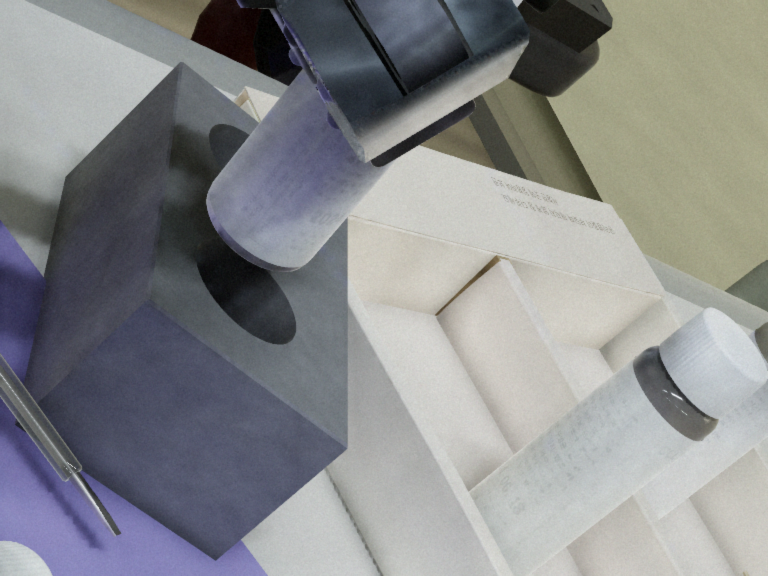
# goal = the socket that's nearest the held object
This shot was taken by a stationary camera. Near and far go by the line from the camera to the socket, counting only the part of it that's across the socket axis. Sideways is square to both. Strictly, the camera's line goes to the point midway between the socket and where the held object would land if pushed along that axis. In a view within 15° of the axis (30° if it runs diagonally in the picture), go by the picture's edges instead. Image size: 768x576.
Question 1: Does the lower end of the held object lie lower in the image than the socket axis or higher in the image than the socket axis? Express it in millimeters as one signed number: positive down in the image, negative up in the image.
-7.6
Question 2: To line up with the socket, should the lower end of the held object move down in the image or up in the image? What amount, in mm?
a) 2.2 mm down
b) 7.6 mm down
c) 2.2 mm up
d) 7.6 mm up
b
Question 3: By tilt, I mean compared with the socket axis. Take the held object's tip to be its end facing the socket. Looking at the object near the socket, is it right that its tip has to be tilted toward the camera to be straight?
Yes
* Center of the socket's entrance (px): [246, 291]
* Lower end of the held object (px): [255, 229]
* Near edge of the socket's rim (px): [224, 312]
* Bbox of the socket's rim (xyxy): [195, 238, 296, 344]
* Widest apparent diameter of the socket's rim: 134 px
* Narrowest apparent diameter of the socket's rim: 59 px
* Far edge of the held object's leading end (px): [278, 206]
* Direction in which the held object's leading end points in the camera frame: [-0.57, 0.63, 0.53]
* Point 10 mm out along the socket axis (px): [281, 259]
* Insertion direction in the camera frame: [-0.69, 0.61, 0.39]
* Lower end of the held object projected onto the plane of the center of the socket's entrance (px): [223, 258]
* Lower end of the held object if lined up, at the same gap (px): [278, 262]
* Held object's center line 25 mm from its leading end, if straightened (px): [343, 146]
